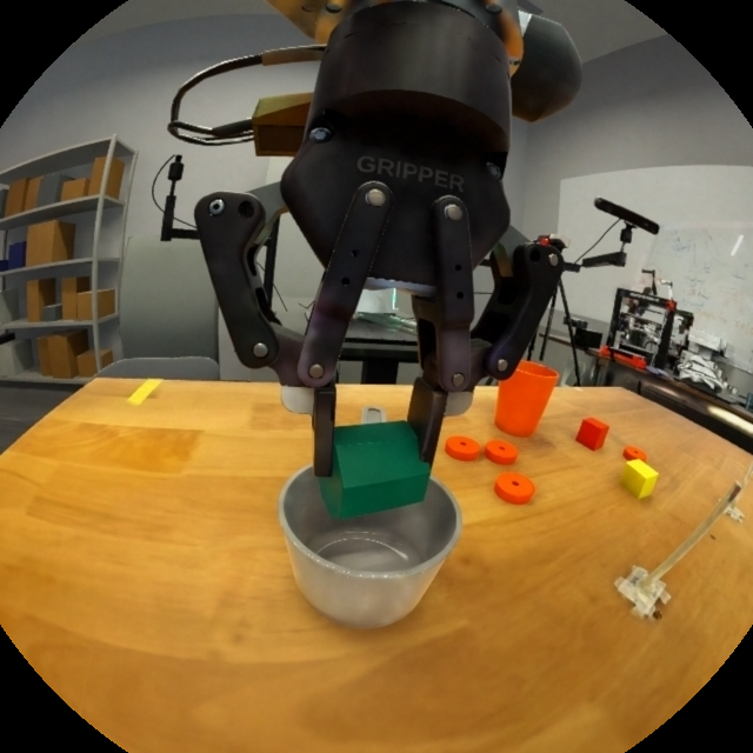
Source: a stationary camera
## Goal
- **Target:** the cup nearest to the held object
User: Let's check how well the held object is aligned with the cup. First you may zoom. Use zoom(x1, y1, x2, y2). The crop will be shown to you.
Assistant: zoom(130, 320, 520, 710)
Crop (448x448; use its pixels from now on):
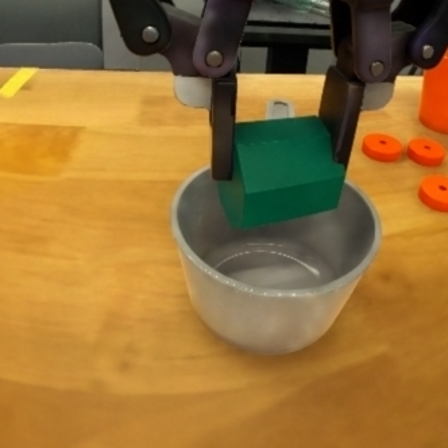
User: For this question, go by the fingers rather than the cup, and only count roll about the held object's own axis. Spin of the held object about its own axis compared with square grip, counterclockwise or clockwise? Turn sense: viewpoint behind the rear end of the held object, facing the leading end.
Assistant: counterclockwise
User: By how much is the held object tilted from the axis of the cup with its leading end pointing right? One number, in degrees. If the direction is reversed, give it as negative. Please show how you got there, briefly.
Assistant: Leading end at (270, 208)
30 mm back along its center line: (278, 145)
If it were straight, that would be at (278, 145)
The difference has a component of 0.2 px left
At about 2.76 px/mm, that's 0.2 / 2.76 = 0.1 mm
Its rear end leans asin(0.1 / 30) = 0° that way
Answer: 0
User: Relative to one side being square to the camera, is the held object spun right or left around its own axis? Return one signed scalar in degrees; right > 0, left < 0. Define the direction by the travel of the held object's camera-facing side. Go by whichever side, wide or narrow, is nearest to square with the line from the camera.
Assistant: 27
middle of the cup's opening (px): (277, 210)
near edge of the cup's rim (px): (267, 288)
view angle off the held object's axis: 49°
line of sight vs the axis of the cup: 49°
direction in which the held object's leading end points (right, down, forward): [-0.12, 0.95, 0.31]
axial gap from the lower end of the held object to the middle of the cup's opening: 1.2 mm
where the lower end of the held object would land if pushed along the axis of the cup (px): (269, 210)
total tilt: 0°
